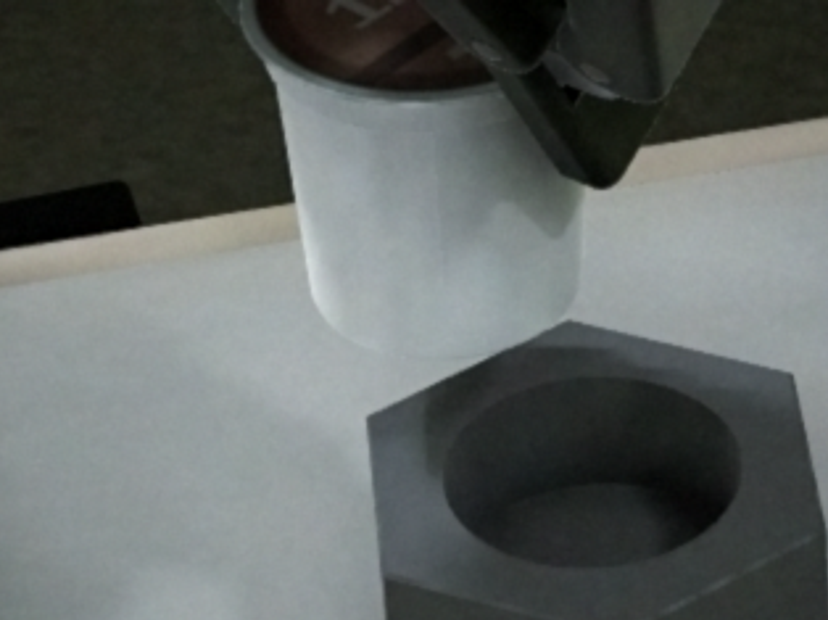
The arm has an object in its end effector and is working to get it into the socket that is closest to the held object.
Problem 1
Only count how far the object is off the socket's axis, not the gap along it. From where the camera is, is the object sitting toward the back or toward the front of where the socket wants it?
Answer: back
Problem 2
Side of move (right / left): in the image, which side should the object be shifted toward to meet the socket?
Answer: Right
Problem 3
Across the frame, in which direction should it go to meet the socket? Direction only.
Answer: right
